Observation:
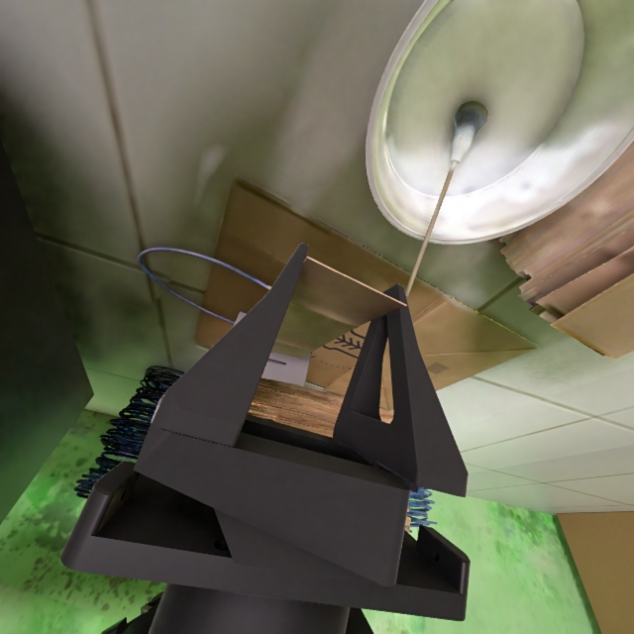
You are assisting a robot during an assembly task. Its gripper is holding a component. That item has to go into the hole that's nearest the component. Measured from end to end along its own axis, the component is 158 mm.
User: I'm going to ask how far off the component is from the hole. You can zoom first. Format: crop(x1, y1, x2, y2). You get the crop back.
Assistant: crop(200, 290, 390, 480)
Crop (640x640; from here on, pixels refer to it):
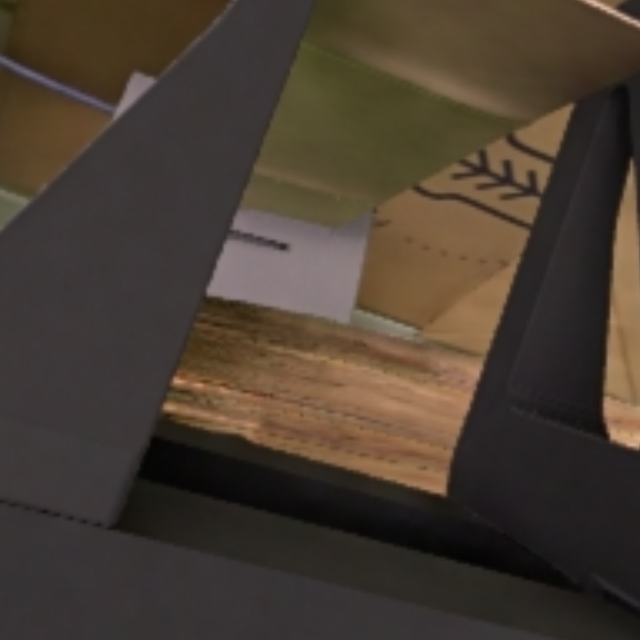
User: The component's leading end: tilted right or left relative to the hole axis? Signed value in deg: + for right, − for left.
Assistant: 0.4
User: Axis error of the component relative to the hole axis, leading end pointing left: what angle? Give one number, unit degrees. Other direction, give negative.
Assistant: -0.4
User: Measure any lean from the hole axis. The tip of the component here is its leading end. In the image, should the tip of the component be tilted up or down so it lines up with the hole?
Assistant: up
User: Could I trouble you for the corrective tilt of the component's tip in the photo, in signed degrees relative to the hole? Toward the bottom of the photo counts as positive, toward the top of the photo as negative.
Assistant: -9.2°
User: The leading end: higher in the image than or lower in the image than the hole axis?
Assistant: higher
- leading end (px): (260, 210)
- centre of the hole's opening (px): (211, 227)
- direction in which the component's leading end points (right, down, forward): [-0.34, 0.30, 0.89]
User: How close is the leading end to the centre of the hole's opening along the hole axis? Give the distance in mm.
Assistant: Hard to tell when looking along the axis: about 0 to 14 mm. A look from the side would settle it.
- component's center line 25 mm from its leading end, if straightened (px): (280, 208)
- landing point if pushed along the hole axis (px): (256, 210)
